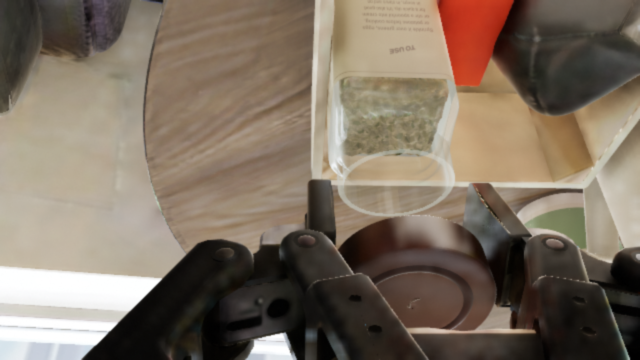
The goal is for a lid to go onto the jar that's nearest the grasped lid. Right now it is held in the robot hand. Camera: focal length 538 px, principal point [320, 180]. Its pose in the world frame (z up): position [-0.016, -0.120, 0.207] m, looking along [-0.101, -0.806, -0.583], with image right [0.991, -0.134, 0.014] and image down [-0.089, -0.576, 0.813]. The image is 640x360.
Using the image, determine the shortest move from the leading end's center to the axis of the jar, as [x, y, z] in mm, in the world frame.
[0.0, -5.1, 0.0]
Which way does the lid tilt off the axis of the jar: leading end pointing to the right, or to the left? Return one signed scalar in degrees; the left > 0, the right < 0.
+3
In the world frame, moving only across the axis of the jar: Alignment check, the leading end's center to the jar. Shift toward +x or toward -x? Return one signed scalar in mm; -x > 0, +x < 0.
0.0
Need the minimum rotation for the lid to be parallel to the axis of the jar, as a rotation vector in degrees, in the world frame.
[16, -2, 0]
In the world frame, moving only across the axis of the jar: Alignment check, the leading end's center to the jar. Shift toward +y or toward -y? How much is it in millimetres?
-y, 5.1 mm
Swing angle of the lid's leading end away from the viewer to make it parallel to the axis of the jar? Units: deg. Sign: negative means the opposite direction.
-16
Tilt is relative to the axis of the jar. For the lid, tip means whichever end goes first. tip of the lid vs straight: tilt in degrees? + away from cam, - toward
+16°
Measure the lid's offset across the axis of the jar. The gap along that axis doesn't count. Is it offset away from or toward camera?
Toward
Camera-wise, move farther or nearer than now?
Farther
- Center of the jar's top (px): [395, 185]
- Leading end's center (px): [406, 271]
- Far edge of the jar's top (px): [399, 216]
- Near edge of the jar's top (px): [391, 149]
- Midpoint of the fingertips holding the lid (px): [395, 204]
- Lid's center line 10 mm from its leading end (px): [411, 298]
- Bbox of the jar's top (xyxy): [338, 149, 454, 216]
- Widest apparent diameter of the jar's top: 117 px
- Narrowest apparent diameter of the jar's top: 66 px
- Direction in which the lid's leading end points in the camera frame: [-0.01, -0.62, 0.78]
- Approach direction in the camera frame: [-0.01, -0.81, 0.58]
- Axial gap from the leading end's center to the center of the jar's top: 33.4 mm
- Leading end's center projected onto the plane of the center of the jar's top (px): [395, 176]
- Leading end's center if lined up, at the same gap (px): [406, 278]
